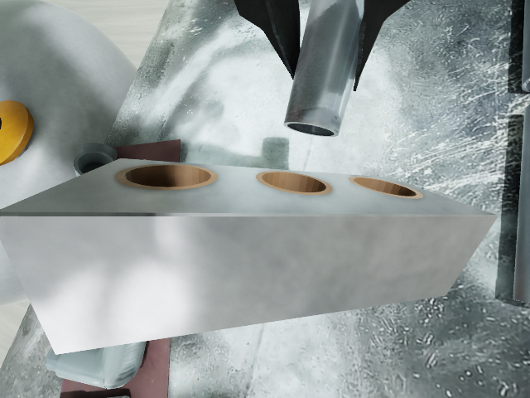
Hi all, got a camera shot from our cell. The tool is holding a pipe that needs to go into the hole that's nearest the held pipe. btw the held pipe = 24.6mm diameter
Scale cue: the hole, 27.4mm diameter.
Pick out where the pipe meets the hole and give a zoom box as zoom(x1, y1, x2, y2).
zoom(150, 0, 480, 330)
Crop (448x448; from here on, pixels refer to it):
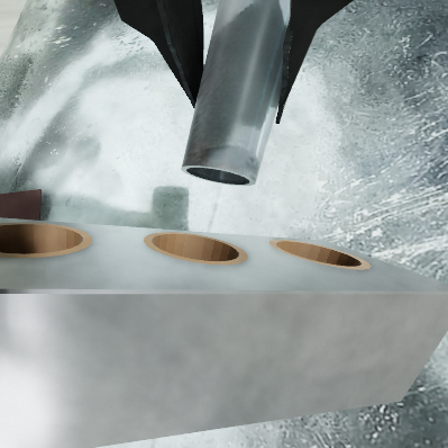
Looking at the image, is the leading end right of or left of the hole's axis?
Right
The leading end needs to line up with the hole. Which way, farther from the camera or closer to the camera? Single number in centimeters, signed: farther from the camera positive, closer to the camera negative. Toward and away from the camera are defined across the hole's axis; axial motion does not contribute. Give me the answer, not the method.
-1.33
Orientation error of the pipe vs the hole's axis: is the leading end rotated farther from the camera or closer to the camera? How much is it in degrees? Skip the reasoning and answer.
Closer, 10 deg
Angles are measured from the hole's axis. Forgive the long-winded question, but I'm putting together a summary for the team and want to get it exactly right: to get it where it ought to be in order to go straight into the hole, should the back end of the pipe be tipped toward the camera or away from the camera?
Toward
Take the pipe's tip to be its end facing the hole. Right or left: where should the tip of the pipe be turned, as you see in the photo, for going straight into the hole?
right
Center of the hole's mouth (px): (194, 245)
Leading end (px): (217, 176)
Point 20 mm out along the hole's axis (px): (207, 178)
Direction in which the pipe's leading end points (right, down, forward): [-0.22, 0.95, 0.21]
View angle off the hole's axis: 75 deg
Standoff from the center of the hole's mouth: 2.09 cm
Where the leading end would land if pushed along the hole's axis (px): (205, 237)
